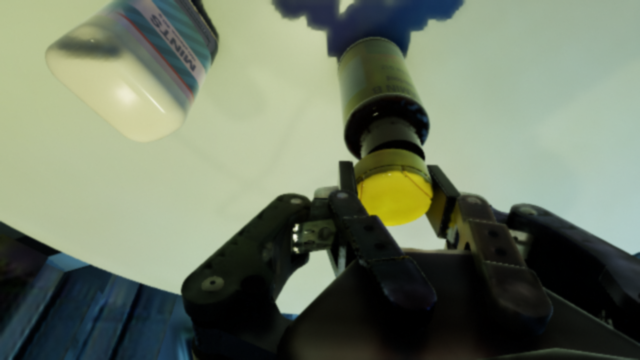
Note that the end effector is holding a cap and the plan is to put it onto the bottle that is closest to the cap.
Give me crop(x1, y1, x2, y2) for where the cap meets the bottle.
crop(310, 120, 440, 250)
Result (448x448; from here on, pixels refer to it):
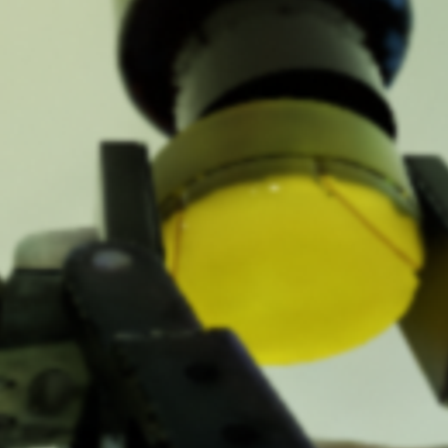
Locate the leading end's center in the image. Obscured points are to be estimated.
[270, 199]
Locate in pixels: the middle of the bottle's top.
[288, 150]
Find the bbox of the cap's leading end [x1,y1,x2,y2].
[138, 99, 406, 284]
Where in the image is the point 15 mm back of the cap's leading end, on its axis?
[280, 275]
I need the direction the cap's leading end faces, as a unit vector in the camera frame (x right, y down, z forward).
[0.05, -0.72, 0.69]
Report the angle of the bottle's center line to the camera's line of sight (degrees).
45 degrees
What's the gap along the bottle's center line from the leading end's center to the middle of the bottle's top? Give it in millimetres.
7.2 mm
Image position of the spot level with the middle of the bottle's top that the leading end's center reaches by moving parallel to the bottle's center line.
[263, 166]
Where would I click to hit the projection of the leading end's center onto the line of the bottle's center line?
[296, 184]
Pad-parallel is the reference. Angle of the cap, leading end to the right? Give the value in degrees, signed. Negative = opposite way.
1
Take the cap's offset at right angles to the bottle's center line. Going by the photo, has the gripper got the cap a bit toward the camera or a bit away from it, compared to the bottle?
A bit away from the camera, 2.1 mm.
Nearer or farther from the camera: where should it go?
nearer
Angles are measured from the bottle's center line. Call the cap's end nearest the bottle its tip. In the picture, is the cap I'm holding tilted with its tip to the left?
No
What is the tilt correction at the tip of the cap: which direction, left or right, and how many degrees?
Left, 3°
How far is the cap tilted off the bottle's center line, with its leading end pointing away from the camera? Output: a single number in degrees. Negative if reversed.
1
